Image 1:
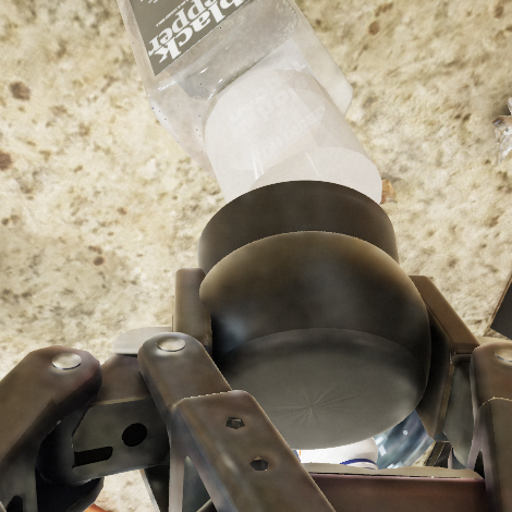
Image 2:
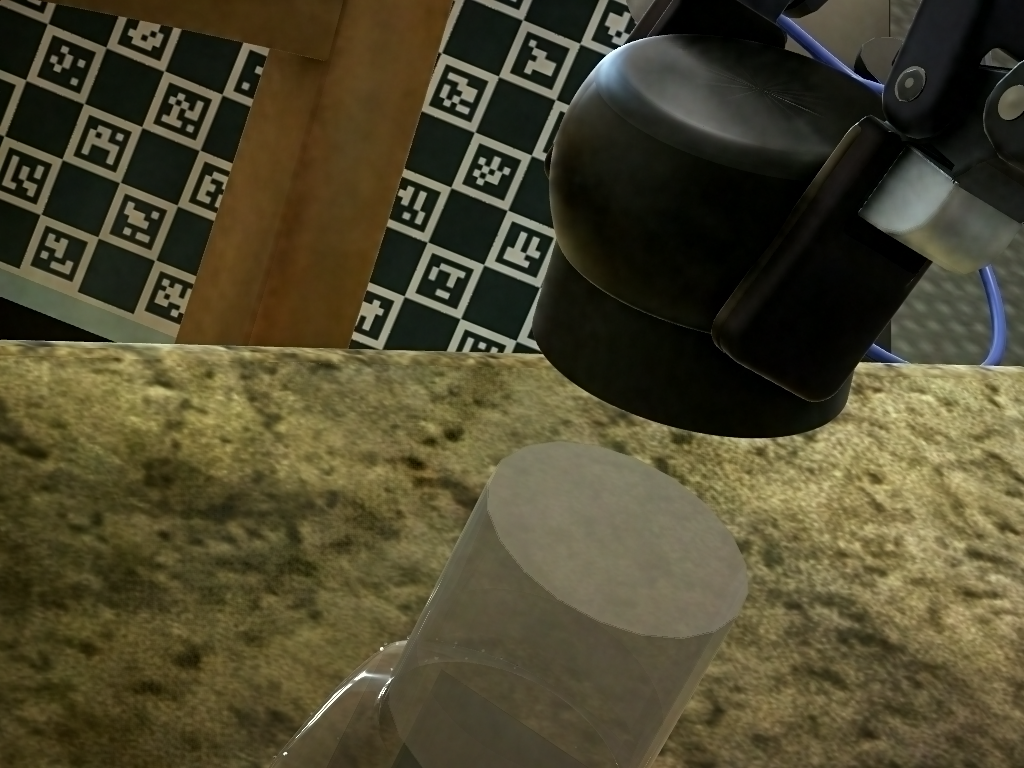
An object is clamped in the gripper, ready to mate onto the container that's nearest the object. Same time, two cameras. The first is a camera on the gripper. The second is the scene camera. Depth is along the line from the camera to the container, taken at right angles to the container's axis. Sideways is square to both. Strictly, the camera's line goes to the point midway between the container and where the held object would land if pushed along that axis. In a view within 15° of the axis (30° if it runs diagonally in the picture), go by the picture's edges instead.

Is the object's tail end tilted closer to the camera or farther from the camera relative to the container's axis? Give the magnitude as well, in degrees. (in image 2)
farther, 6 degrees

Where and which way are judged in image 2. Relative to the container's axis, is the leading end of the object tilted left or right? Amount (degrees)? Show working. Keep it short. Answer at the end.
Leading end at [690, 358]
30 mm back along its center line: [738, 174]
If it were straight, that would be at [774, 199]
The difference has a component of 43.8 px left
At about 7.02 px/mm, that's 43.8 / 7.02 = 6.2 mm
Its tail end leans asin(6.2 / 30) = 12° that way, so its leading end points right
Final answer: right, 12 degrees

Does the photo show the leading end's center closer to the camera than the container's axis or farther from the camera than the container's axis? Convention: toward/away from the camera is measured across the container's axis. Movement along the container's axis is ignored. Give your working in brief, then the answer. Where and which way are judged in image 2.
Image 2: leading end at [690, 358], container at [618, 536]
Image 1: leading end at [294, 251], container at [309, 209]
Let g be the gap along the axis, d the offset away from image 2's camera, and s the offset to the right in image 2
s ≈ -3.1 mm
In image 2 it looks 28.1 mm out along the axis: 0.82 g + 0.57 d = 28.1
In image 1 it looks 7.4 mm out along the axis: 0.71 g - 0.67 d - 0.23 s = 7.4
Solving: g = 23.7 mm, d = 15.2 mm
Final answer: farther
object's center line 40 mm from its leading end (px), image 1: [309, 392]
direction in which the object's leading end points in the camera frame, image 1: [0.03, -0.76, 0.65]
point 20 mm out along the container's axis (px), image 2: [672, 436]
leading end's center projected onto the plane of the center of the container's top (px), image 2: [627, 476]
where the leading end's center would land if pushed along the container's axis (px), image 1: [267, 192]
